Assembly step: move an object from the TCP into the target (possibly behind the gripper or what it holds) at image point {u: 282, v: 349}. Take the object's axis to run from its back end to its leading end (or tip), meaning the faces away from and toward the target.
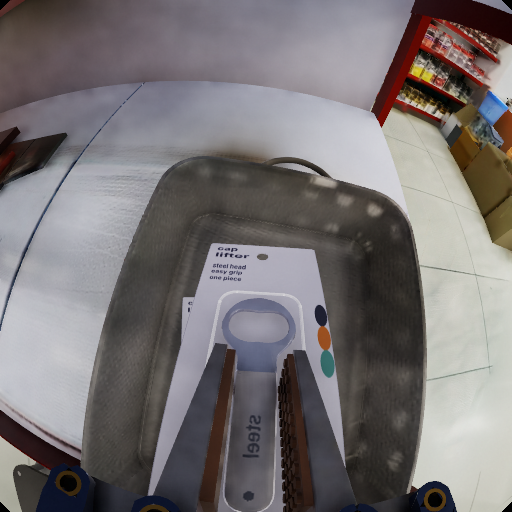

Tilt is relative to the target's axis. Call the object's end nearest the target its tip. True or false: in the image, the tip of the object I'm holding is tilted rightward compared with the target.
True

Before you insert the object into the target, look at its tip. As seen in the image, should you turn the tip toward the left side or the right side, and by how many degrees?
The left side, 3 degrees

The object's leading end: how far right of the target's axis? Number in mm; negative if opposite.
-20.4

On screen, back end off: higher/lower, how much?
Higher, 25°

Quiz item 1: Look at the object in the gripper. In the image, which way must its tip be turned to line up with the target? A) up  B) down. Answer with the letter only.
A

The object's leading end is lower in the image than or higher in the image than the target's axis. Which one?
Lower

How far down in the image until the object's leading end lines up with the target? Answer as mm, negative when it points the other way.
-6.5

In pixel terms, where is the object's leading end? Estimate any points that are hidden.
(257, 356)

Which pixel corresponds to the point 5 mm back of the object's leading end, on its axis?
(257, 351)

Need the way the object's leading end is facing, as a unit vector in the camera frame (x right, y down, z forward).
[-0.04, 0.78, 0.63]

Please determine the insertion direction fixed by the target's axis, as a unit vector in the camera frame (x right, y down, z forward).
[-0.10, 0.44, 0.89]

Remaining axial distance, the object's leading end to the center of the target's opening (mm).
Unclear from nearly end-on: probably 34 to 51 mm. A look from the side would settle it.
